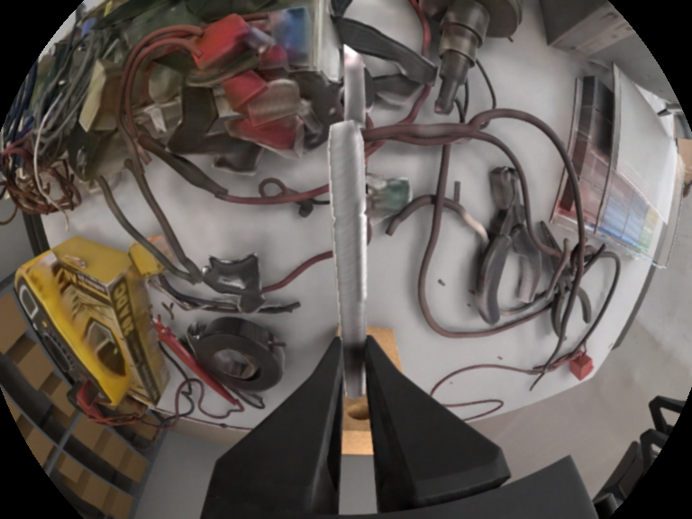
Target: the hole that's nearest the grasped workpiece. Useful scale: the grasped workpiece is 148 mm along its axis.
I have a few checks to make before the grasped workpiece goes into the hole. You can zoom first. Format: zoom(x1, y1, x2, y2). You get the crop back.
zoom(320, 340, 420, 440)
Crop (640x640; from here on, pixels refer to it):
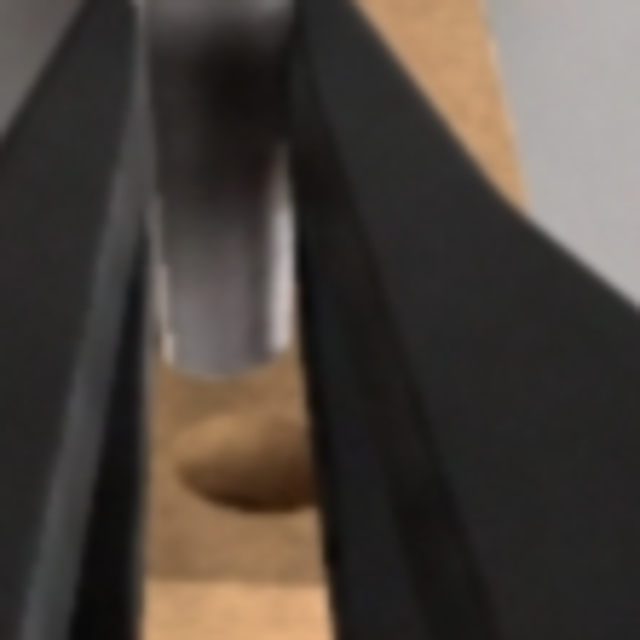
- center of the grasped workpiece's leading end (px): [222, 358]
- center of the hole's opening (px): [258, 463]
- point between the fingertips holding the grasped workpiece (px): [216, 42]
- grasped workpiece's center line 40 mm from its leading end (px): [212, 71]
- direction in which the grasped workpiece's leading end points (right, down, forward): [0.04, 0.86, 0.51]
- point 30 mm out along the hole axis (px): [343, 253]
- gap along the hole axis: 2.7 mm
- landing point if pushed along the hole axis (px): [216, 374]
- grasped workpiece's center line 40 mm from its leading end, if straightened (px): [327, 36]

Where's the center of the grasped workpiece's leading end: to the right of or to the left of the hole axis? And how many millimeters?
left, 5.9 mm

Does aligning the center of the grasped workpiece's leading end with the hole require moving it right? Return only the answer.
yes

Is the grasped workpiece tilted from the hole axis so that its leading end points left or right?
right

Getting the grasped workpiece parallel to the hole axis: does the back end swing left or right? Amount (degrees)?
right, 9 degrees

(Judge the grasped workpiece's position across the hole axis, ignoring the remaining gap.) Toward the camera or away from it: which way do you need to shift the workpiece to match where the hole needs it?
Toward

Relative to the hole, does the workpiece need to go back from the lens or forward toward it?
Forward toward the lens, 7.4 mm.

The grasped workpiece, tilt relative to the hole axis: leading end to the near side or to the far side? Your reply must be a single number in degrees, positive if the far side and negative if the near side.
8

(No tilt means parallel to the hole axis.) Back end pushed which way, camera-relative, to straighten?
Away from the camera.
